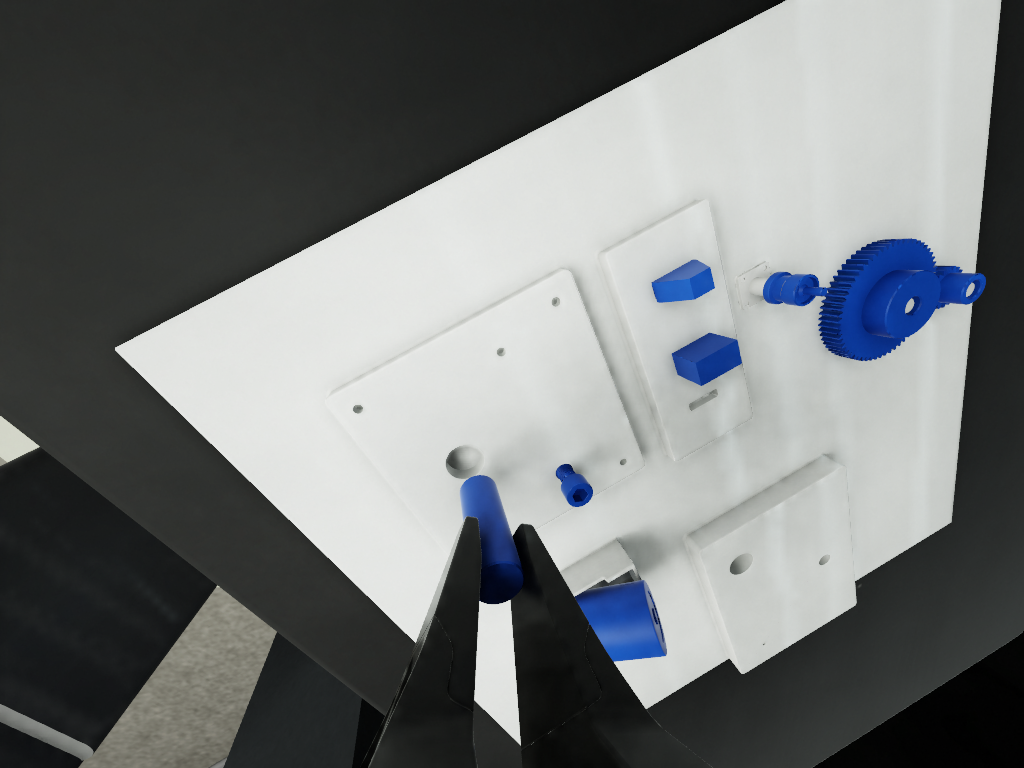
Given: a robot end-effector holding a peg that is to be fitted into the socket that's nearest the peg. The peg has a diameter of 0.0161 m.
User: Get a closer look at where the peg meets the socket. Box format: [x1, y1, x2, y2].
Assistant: [350, 360, 600, 610]
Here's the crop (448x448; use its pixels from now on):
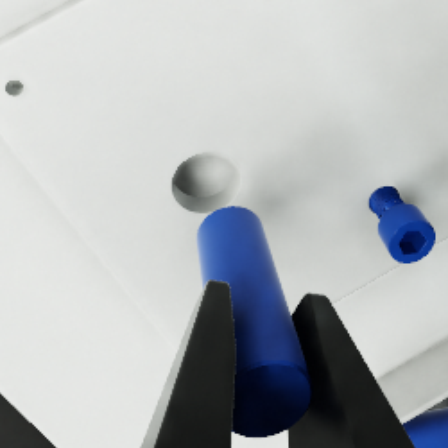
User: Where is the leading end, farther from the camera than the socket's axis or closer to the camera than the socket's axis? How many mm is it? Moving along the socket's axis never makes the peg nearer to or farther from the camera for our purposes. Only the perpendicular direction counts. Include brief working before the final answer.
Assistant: Leading end at [230, 235], socket at [206, 183]
Gap along the axis ≈ 12.3 mm
Pushed straight in, it lands at [223, 206]
Its miss has a component of 25.9 px farther from the camera
Scale that way ≈ 3.37 px/mm
Offset = 25.9 / 3.37 = 7.7 mm
So: 7.7 mm farther
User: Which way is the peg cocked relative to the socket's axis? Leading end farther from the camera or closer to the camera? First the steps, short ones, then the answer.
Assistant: Leading end at [230, 235]
30 mm back along its center line: [249, 322]
If it were straight, that would be at [251, 328]
The difference has a component of 6.1 px closer to the camera
At about 3.99 px/mm, that's 6.1 / 3.99 = 1.5 mm
Its rear end leans asin(1.5 / 30) = 3° that way, so its leading end points farther from the camera
So: farther
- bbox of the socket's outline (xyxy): [172, 153, 240, 213]
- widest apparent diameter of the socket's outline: 69 px
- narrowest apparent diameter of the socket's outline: 58 px
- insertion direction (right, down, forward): [-0.23, -0.33, 0.92]
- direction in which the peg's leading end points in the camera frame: [-0.21, -0.28, 0.94]
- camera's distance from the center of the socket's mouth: 16.4 cm
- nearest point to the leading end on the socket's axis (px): [212, 211]
